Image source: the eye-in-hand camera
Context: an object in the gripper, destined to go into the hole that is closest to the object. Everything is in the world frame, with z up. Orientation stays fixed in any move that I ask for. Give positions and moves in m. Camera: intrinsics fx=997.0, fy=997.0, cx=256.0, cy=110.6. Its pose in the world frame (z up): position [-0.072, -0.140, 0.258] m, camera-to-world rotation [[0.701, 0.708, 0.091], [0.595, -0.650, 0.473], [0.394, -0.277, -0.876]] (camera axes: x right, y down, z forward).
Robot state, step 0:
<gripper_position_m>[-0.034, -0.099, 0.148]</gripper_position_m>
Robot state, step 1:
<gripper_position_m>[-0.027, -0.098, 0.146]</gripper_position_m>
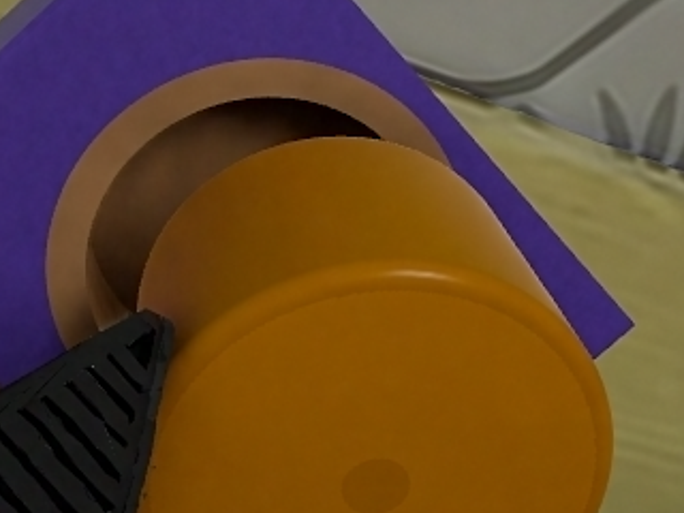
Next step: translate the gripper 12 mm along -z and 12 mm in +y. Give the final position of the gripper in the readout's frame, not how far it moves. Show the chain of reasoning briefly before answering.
Now at [-0.027, -0.098, 0.146]
Move by [0.000, 0.012, -0.012]
x: -0.027 + 0.000 = -0.027
y: -0.098 + 0.012 = -0.086
z: 0.146 - 0.012 = 0.134
=> [-0.027, -0.086, 0.134]

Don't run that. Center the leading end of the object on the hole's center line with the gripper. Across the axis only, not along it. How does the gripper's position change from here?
[-0.003, -0.005, -0.003]
